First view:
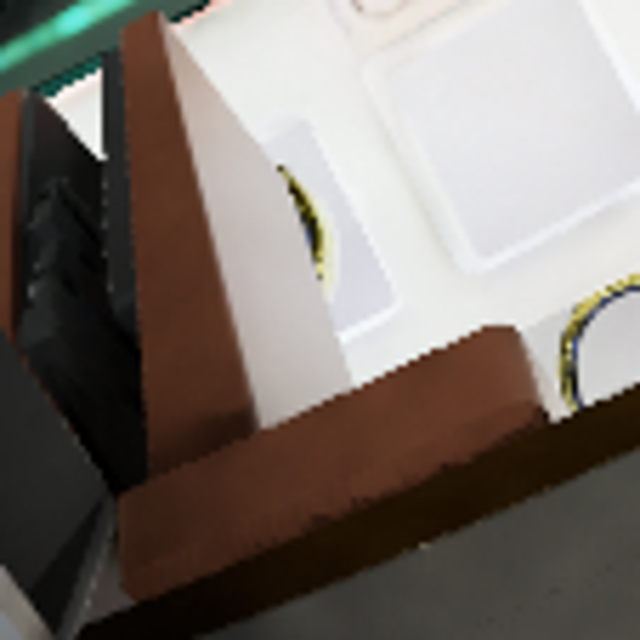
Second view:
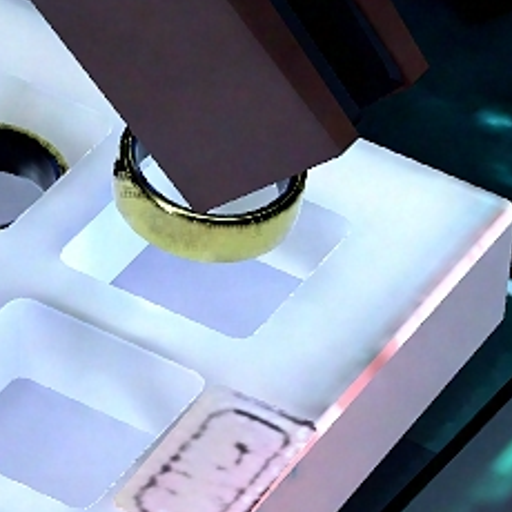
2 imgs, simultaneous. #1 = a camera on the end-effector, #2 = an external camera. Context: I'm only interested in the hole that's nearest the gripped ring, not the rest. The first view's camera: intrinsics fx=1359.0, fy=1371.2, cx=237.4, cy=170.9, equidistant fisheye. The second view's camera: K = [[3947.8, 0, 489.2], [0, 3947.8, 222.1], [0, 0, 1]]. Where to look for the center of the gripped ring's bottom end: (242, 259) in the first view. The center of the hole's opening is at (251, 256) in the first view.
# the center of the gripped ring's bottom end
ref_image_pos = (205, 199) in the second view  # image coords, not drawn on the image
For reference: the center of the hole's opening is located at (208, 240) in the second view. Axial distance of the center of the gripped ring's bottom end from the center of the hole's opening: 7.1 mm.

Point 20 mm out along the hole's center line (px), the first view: (201, 267)
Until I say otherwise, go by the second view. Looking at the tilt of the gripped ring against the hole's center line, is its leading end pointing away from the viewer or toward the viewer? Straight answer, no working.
Away
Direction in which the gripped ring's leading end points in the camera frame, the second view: [-0.20, 0.71, 0.68]
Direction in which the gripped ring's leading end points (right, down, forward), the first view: [0.32, 0.12, 0.94]
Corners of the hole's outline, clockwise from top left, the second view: (56, 258), (172, 145), (356, 223), (245, 341)
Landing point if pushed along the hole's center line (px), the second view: (202, 242)
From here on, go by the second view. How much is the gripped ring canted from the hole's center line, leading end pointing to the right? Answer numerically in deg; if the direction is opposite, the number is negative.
-6.3
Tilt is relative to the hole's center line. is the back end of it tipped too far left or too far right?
right
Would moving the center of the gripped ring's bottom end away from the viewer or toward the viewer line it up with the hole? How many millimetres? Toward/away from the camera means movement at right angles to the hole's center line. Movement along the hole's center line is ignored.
0 mm
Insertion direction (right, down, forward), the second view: [-0.09, 0.77, 0.64]
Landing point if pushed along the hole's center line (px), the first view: (258, 256)
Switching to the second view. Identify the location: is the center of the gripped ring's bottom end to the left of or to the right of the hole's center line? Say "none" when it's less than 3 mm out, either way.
none
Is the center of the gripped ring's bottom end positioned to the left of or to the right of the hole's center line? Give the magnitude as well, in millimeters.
Left, 1 mm
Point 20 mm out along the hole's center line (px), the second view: (216, 115)
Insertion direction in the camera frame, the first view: [0.27, 0.00, 0.96]
